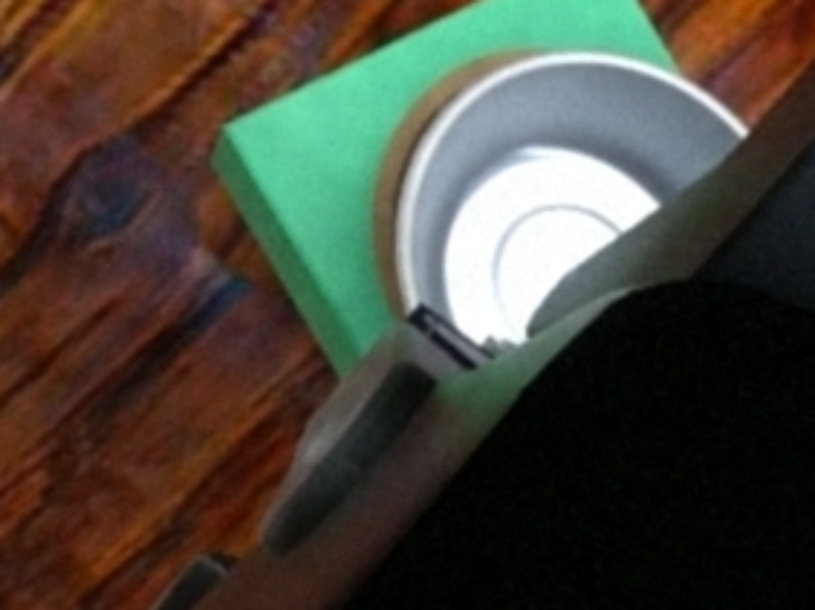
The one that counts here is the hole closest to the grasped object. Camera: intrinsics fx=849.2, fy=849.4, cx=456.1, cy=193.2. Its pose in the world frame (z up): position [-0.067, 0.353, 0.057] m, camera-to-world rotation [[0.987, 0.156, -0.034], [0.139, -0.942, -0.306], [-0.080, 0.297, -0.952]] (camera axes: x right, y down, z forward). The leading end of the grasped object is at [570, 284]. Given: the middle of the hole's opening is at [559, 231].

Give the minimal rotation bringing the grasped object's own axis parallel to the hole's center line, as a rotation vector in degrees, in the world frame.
[6, 3, -4]
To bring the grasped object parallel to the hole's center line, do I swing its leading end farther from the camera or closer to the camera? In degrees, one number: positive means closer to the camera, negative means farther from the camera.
1
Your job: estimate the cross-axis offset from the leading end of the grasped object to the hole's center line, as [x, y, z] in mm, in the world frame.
[-1.6, 9.2, -5.5]
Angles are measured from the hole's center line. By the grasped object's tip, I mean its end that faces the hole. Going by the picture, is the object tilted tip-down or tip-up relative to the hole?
tip-down
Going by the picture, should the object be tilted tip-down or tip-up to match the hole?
tip-up
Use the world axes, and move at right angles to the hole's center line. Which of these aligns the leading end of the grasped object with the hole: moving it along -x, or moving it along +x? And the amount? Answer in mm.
1.6 mm -x
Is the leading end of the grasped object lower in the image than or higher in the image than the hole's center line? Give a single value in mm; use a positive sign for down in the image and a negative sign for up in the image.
10.2
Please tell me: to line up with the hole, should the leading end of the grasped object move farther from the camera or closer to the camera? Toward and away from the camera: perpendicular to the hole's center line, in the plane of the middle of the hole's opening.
Farther
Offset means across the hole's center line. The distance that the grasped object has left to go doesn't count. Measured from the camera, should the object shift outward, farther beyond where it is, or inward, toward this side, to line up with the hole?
Outward
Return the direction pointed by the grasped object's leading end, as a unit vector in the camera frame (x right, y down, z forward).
[-0.29, 0.32, 0.90]
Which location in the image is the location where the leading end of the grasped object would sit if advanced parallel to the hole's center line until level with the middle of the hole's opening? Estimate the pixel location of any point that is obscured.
[560, 286]
